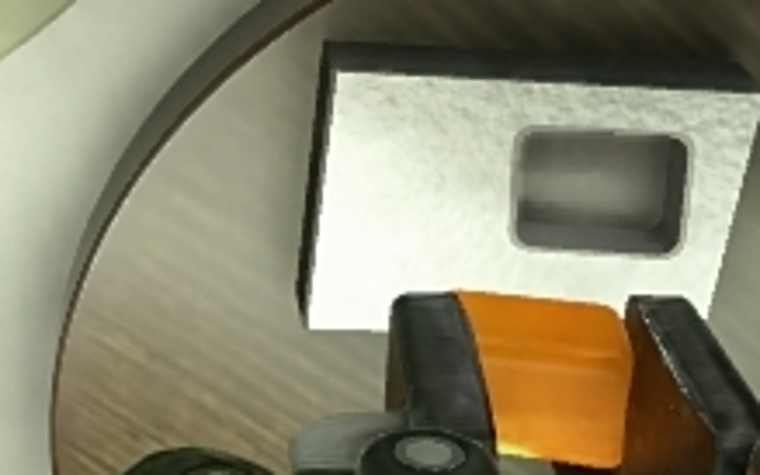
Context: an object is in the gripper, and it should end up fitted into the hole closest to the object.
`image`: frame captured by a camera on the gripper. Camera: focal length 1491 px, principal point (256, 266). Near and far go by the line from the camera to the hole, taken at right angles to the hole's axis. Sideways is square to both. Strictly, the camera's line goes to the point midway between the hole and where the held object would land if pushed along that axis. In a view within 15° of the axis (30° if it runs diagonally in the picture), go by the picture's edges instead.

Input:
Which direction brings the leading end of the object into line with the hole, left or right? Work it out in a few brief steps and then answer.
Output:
Leading end at (525, 347), hole at (601, 194)
Gap along the axis ≈ 27.6 mm
Pushed straight in, it lands at (479, 237)
Its miss has a component of 128.2 px left
Scale that way ≈ 7.7 px/mm
Offset = 128.2 / 7.7 = 16.6 mm
=> Right
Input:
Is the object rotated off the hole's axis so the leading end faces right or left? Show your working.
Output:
Leading end at (525, 347)
10 mm back along its center line: (531, 398)
If it were straight, that would be at (546, 395)
The difference has a component of 14.6 px left
At about 9.09 px/mm, that's 14.6 / 9.09 = 1.6 mm
Its tail end leans asin(1.6 / 10) = 9° that way, so its leading end points right
=> Right
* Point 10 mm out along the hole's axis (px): (622, 229)
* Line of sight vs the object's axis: 34°
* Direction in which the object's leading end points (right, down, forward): [0.09, -0.52, 0.85]
